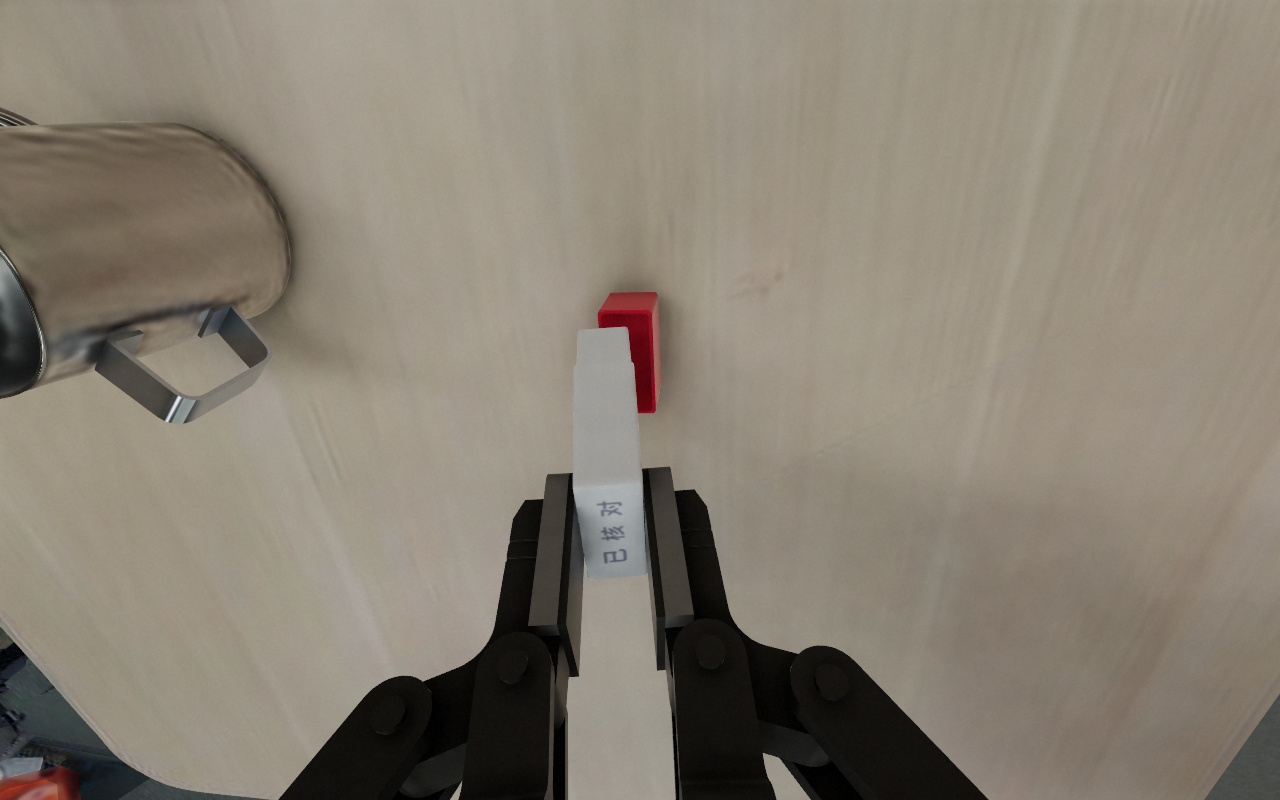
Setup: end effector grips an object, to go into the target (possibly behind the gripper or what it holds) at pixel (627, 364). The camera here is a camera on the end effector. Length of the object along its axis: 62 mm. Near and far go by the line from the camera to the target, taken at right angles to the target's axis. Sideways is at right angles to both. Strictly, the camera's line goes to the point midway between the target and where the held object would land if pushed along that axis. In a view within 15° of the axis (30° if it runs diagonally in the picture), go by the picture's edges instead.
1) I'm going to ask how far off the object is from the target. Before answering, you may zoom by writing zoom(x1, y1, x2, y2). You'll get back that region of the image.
zoom(360, 220, 770, 630)
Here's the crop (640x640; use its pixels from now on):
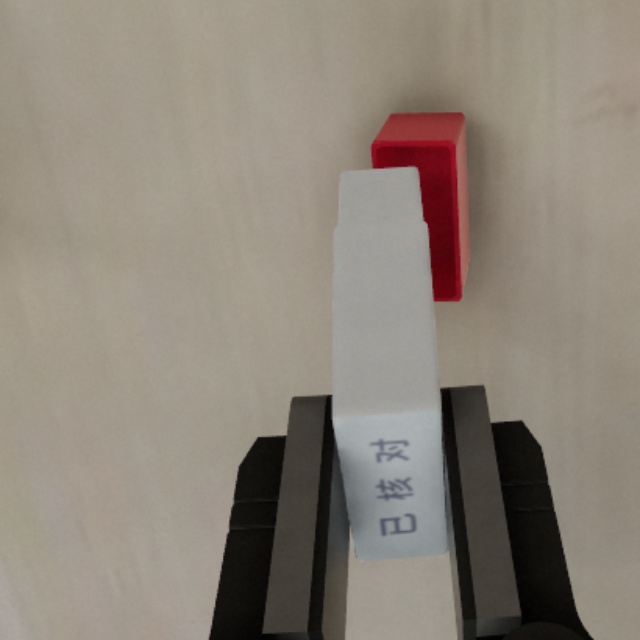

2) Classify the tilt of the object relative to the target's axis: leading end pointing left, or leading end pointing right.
Left

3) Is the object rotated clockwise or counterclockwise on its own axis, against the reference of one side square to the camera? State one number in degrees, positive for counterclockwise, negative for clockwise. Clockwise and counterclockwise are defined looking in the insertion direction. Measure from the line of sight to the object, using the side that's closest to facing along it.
+3

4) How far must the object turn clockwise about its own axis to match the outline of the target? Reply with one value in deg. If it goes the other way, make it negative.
-1

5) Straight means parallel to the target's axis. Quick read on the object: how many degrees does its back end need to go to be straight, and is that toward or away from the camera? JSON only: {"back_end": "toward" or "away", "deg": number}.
{"back_end": "toward", "deg": 7}

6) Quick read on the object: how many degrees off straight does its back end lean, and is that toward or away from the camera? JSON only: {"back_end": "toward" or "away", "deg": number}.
{"back_end": "away", "deg": 7}

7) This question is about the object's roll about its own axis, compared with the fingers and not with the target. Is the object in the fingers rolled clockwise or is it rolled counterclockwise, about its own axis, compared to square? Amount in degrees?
0°
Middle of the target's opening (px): x=417, y=225
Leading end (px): x=385, y=242
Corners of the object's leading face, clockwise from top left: x=339, y=171, x=418, y=166, x=426, y=304, x=357, y=309
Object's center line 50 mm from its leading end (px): x=392, y=429
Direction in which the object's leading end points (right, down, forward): [-0.07, -0.62, 0.78]
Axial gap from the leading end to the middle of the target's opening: 10 mm
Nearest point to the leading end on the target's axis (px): x=411, y=243
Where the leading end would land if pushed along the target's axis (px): x=393, y=223
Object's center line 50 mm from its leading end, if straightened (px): x=326, y=379
